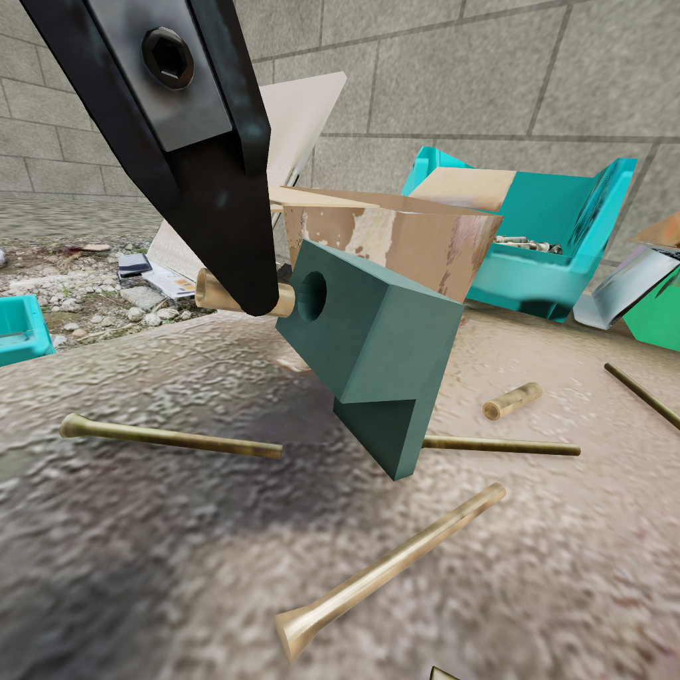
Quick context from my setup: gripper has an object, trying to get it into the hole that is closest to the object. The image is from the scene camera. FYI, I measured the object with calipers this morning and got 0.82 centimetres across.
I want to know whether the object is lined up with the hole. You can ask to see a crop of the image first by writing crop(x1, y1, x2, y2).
crop(180, 230, 380, 430)
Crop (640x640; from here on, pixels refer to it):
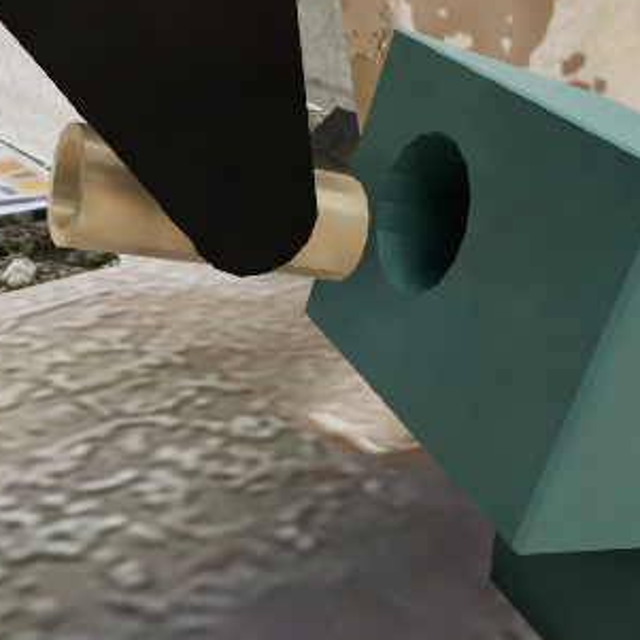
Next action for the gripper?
Move the object 2.4 mm up in the image. Then slide it straight in.
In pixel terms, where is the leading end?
[340, 228]
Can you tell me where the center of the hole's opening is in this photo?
[420, 213]
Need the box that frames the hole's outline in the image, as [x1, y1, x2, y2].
[376, 132, 470, 295]
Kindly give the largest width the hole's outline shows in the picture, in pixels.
164 px
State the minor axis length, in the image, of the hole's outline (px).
89 px
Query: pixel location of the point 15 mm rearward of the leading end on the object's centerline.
[151, 198]
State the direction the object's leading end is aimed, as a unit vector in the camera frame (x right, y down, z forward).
[0.77, 0.06, 0.64]
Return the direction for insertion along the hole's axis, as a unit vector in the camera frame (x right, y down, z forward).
[0.77, 0.08, 0.63]
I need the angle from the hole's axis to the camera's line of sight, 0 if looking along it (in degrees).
57 deg
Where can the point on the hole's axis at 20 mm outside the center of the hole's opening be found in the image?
[188, 166]
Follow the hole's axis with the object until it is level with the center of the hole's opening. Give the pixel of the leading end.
[419, 242]
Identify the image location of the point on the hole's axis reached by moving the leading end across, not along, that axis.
[342, 197]
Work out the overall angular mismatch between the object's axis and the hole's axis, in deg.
1 deg
